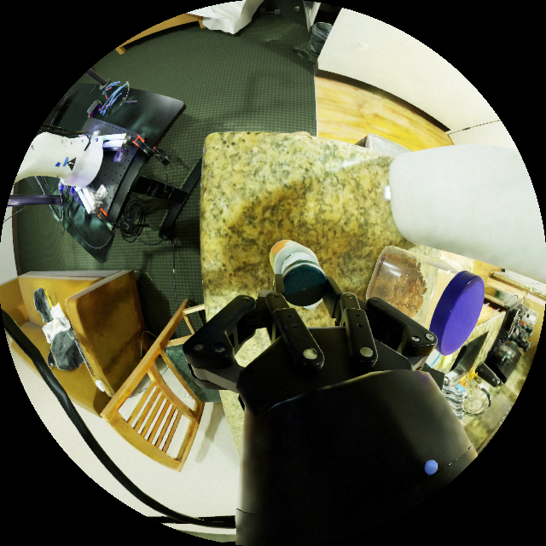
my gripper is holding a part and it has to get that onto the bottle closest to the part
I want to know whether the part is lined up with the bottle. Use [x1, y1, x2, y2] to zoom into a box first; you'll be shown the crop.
[240, 210, 340, 310]
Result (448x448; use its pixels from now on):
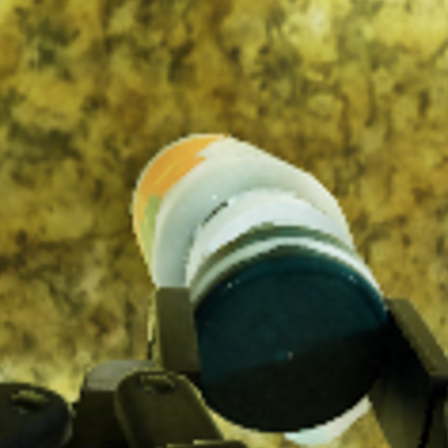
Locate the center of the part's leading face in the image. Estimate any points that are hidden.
(280, 314)
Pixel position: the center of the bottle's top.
(279, 289)
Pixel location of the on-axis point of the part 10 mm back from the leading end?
(286, 342)
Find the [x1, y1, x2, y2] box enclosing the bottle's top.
[195, 204, 361, 370]
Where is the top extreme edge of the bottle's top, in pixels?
(283, 202)
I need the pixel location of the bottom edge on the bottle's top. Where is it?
(276, 371)
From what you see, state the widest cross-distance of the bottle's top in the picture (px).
174
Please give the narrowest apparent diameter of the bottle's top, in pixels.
160
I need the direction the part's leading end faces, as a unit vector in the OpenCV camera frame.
[0.01, -0.50, 0.87]
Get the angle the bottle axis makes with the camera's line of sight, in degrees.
21
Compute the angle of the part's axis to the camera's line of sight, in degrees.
33
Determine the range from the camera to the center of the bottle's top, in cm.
18.6 cm
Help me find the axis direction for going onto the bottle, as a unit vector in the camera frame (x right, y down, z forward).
[-0.08, -0.26, 0.96]
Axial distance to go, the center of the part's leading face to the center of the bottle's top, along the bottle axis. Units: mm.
16 mm
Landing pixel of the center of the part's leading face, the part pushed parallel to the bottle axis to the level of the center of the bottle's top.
(263, 293)
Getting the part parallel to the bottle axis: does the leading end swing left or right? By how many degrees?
5 degrees left
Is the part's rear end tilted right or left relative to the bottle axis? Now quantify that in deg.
5 degrees left
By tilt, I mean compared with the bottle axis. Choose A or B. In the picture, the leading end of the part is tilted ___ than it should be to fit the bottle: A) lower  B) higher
B
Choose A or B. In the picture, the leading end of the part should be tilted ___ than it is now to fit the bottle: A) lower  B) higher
A
